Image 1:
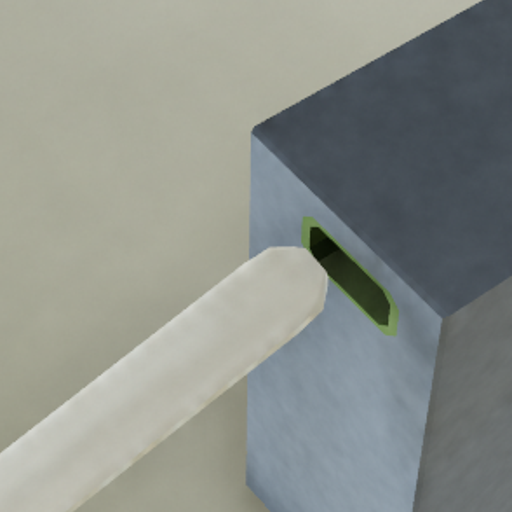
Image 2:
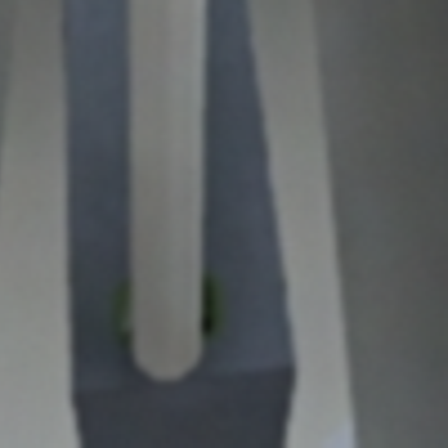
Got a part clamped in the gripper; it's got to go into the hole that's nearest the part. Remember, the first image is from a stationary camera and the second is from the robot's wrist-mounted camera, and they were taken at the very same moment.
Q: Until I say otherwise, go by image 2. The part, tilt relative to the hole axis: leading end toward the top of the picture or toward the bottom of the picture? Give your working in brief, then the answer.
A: Leading end at (166, 370)
30 mm back along its center line: (166, 154)
If it were straight, that would be at (163, 271)
The difference has a component of 122.0 px toward the top of the picture
At about 13.78 px/mm, that's 122.0 / 13.78 = 8.9 mm
Its rear end leans asin(8.9 / 30) = 17° that way, so its leading end points toward the bottom of the picture
Answer: down

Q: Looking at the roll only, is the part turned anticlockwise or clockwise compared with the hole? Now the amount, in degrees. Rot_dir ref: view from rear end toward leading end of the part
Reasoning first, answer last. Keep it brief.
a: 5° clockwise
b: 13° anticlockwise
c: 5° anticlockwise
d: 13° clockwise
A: Across its leading end, its midline runs from (139, 370) to (193, 371)
Matched to the hole, that would run from (139, 373) to (193, 368)
So it's rolled about 5° clockwise
Answer: a

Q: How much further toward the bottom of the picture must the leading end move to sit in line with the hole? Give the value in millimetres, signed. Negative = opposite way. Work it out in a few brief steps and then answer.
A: Leading end at (166, 370), hole at (168, 309)
Gap along the axis ≈ 4.3 mm
Pushed straight in, it lands at (166, 383)
Its miss has a component of 74.0 px toward the bottom of the picture
Scale that way ≈ 12.87 px/mm
Offset = 74.0 / 12.87 = 5.7 mm
Answer: -5.7

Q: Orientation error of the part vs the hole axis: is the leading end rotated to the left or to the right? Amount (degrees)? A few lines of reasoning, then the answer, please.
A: Leading end at (166, 370)
30 mm back along its center line: (166, 154)
If it were straight, that would be at (163, 271)
The difference has a component of 4.2 px to the right
At about 10.68 px/mm, that's 4.2 / 10.68 = 0.4 mm
Its rear end leans asin(0.4 / 30) = 1° that way, so its leading end points to the left
Answer: left, 1°

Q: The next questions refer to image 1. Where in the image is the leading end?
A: (316, 262)

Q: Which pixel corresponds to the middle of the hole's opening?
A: (349, 276)

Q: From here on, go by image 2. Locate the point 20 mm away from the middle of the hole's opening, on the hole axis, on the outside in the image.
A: (167, 244)

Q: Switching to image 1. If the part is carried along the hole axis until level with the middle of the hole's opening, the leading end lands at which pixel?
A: (359, 237)

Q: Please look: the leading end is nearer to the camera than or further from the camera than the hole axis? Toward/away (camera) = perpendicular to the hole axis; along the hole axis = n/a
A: nearer

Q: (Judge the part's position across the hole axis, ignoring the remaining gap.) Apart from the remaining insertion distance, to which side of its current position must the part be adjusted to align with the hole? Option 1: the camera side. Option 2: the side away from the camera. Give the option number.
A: 2
